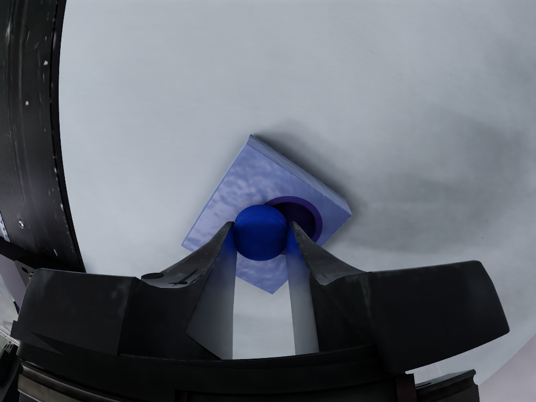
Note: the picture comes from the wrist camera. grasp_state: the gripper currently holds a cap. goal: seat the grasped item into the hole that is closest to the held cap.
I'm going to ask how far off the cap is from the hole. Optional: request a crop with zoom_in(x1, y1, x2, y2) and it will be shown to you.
zoom_in(170, 140, 350, 320)
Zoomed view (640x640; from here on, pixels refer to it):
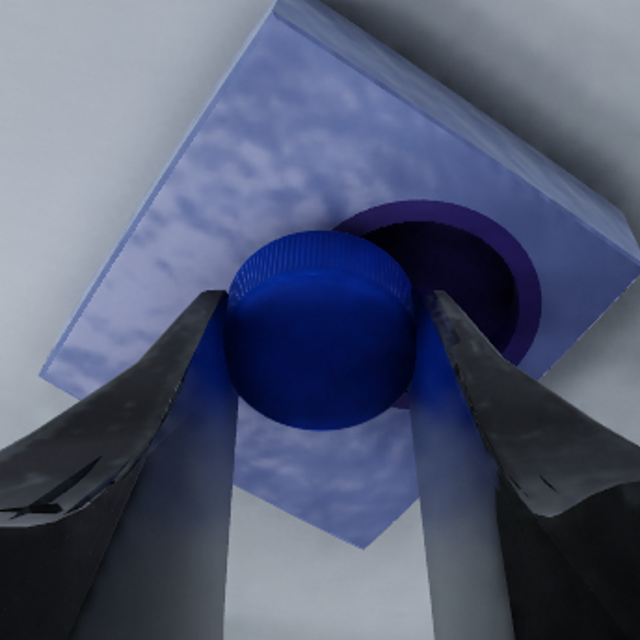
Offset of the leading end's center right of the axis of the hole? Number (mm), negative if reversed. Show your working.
Leading end at (321, 314), hole at (417, 312)
Gap along the axis ≈ 2.3 mm
Pushed straight in, it lands at (322, 306)
Its miss has a component of 96.0 px left
Scale that way ≈ 6.15 px/mm
Offset = 96.0 / 6.15 = 15.6 mm
Final answer: -15.6
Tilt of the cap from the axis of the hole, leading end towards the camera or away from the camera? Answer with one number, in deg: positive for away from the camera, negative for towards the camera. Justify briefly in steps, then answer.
If it were straight, the cap would be seen about 33° from end-on
It's seen about 33° from end-on
Its rear end leans 33 - 33 = 0°
Final answer: 0
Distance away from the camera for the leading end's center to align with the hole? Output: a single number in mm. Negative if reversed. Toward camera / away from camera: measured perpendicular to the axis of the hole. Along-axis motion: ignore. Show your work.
Leading end at (321, 314), hole at (417, 312)
Gap along the axis ≈ 2.3 mm
Pushed straight in, it lands at (322, 306)
Its miss has a component of 1.9 px towards the camera
Scale that way ≈ 5.17 px/mm
Offset = 1.9 / 5.17 = 0.4 mm
Final answer: 0.4
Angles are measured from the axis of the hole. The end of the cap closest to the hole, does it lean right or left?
It leans left.
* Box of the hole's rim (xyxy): [316, 221, 519, 392]
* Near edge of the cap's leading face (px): (321, 229)
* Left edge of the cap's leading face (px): (225, 312)
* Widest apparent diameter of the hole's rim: 203 px
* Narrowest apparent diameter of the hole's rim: 170 px
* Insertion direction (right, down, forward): [0.04, -0.46, 0.89]
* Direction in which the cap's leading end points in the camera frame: [-0.01, -0.45, 0.89]
